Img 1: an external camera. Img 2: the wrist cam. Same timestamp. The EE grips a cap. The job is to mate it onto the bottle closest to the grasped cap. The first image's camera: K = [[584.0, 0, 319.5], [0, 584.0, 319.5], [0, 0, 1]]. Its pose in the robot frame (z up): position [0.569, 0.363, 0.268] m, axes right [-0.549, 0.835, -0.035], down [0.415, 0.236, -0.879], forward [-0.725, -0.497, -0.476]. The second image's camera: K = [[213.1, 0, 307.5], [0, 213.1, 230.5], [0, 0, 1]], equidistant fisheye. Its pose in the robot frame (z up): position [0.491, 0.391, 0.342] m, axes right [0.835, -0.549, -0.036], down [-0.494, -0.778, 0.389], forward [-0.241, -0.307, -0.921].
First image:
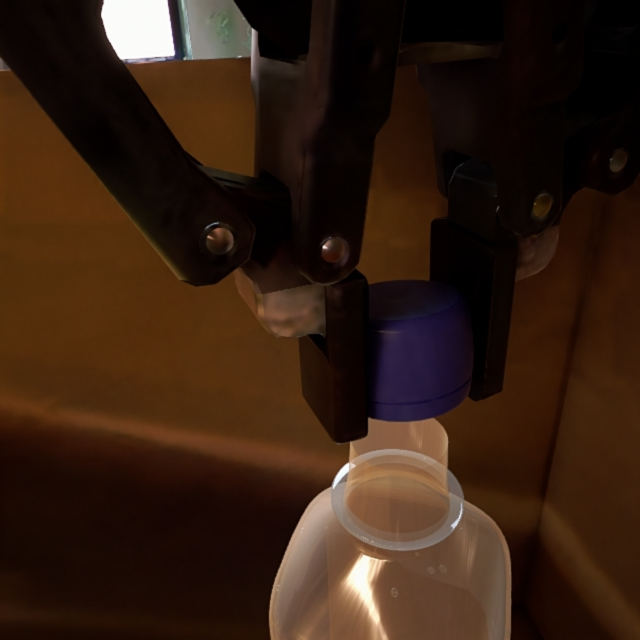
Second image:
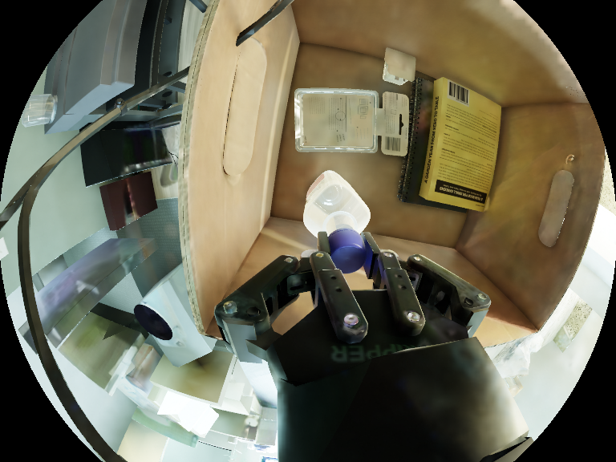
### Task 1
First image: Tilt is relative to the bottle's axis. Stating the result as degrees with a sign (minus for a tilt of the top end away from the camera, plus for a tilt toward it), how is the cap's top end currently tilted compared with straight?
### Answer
-7°
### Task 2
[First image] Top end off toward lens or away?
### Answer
away
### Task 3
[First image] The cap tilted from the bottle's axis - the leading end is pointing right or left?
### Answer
right
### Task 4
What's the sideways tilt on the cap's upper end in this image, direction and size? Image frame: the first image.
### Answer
Left, 5°
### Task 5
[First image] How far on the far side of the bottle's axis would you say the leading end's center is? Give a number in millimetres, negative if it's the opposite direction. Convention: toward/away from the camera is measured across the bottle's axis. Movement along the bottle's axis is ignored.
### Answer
-0.3
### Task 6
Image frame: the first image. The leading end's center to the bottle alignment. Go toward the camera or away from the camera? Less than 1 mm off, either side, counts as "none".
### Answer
none
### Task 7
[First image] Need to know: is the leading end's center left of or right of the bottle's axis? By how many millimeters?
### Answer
0.7 mm right
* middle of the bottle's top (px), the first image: (398, 436)
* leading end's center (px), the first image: (403, 389)
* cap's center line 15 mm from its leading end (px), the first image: (399, 327)
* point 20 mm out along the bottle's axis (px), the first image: (401, 365)
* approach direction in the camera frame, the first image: [0.04, 0.88, 0.48]
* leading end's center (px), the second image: (343, 242)
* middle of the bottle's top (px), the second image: (342, 236)
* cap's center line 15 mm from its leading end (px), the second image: (346, 254)
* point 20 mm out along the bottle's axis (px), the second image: (345, 247)
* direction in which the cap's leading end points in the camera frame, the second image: [0.02, -0.52, 0.85]
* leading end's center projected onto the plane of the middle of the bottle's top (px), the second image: (341, 235)
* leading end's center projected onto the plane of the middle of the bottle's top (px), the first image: (401, 437)
